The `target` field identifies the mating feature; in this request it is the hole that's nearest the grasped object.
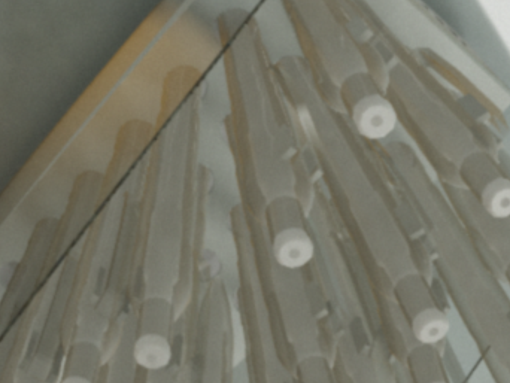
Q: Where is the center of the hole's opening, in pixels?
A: (201, 265)

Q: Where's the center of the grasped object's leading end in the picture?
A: (217, 276)

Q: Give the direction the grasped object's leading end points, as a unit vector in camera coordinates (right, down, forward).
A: [0.01, -0.47, 0.88]

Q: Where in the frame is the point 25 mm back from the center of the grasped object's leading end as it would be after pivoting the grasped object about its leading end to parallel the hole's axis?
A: (217, 341)

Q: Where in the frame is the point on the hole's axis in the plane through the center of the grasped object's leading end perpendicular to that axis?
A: (200, 290)

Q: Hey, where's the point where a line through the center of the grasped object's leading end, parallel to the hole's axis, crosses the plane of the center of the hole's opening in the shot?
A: (217, 251)

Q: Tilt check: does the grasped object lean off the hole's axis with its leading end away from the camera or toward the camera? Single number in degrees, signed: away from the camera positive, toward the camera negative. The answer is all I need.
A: -9

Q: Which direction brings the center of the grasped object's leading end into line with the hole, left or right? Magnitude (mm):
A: Left, 4.1 mm

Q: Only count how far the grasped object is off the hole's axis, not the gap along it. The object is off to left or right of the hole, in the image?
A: Right

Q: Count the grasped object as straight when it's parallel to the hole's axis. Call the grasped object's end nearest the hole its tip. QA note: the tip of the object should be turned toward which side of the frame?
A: Left

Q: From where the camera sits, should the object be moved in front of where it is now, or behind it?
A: behind

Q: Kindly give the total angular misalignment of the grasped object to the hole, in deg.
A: 10 deg
